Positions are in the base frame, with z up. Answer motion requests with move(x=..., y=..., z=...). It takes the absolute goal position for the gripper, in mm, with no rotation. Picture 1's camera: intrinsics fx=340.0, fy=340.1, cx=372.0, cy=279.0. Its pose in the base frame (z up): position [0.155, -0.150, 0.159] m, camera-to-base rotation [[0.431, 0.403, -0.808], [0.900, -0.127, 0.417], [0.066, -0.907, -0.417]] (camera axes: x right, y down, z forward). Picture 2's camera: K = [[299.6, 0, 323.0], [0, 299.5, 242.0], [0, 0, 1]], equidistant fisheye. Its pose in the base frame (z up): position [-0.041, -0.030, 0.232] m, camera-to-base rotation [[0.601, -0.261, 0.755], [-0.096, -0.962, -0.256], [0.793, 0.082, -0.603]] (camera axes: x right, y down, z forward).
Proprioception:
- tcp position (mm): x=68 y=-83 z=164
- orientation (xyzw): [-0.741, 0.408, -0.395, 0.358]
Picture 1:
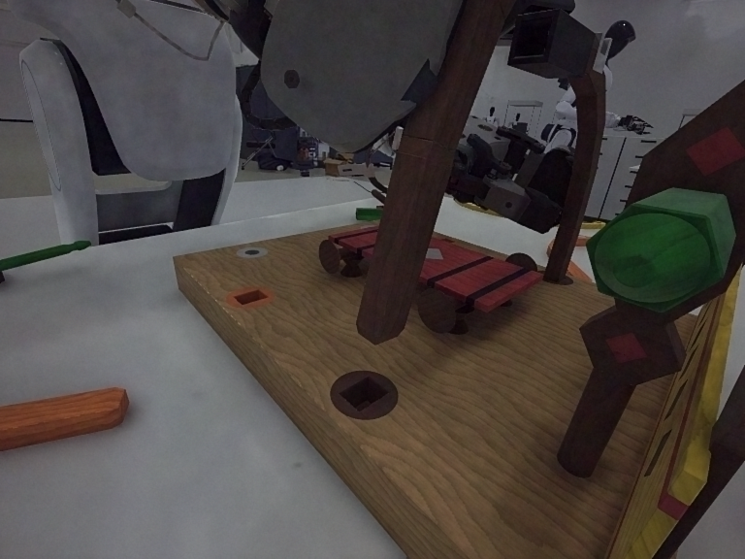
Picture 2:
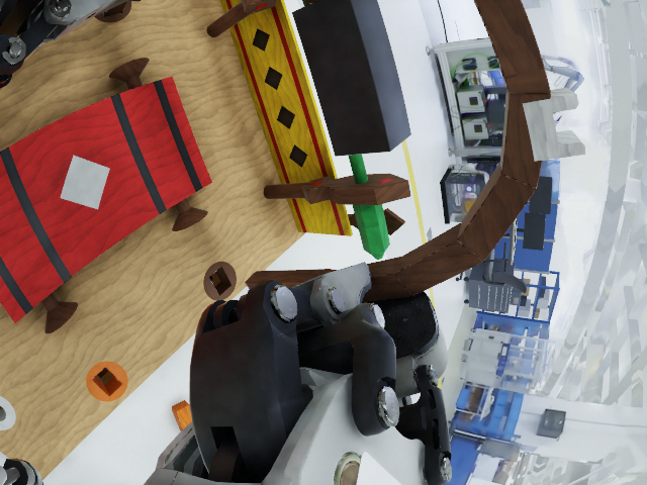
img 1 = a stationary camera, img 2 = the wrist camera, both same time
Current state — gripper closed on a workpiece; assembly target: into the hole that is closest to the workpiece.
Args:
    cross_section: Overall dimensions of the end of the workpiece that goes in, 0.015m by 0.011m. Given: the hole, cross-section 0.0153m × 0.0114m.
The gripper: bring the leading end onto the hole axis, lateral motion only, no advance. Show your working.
Now at x=68 y=-83 z=164
Move by x=-5 y=-1 z=0
x: 68 - 5 = 63
y: -83 - 1 = -84
z: 164 + 0 = 164
Final answer: move(x=63, y=-84, z=164)
